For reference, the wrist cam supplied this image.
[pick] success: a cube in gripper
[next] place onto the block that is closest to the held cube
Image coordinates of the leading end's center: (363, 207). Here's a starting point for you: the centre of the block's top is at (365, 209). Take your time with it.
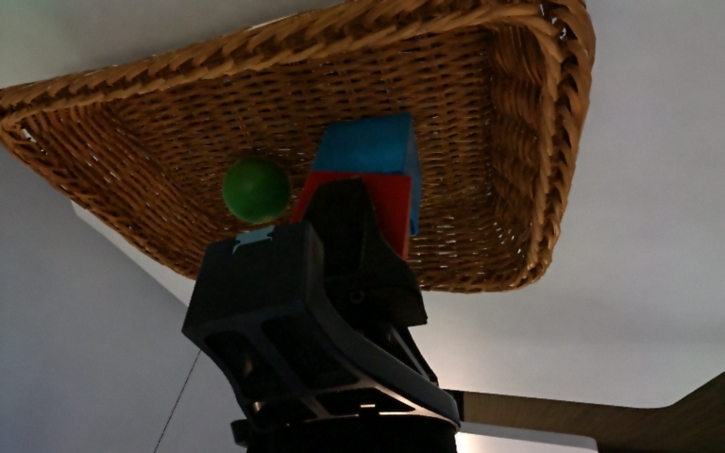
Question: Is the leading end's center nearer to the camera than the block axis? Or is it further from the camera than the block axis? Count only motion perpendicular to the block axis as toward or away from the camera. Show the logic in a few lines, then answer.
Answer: Leading end at (363, 207), block at (365, 209)
Gap along the axis ≈ 1.5 mm
Pushed straight on, it lands at (363, 205)
Its miss has a component of 3.9 px nearer to the camera
Scale that way ≈ 1.25 px/mm
Offset = 3.9 / 1.25 = 3.1 mm
So: nearer
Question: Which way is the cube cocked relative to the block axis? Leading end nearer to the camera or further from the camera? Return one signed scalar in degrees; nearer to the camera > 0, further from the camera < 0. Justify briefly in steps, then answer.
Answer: If it were straight, the cube would be seen about 48° from end-on
It's seen about 48° from end-on
Its tail end leans 48 - 48 = 0°
So: 0
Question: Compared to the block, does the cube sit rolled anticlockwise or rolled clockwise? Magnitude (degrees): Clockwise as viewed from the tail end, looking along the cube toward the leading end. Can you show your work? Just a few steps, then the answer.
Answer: Across its leading end, its midline runs from (318, 203) to (410, 210)
Matched to the block, that would run from (320, 209) to (409, 204)
So it's rolled about 11° clockwise
So: clockwise, 11°
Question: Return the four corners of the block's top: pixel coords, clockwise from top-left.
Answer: (305, 178), (403, 169), (418, 236), (336, 239)
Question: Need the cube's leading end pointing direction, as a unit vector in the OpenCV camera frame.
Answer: [0.16, -0.76, 0.63]
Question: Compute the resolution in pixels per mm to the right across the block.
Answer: 1.8
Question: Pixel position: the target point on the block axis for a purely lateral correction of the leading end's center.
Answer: (364, 211)
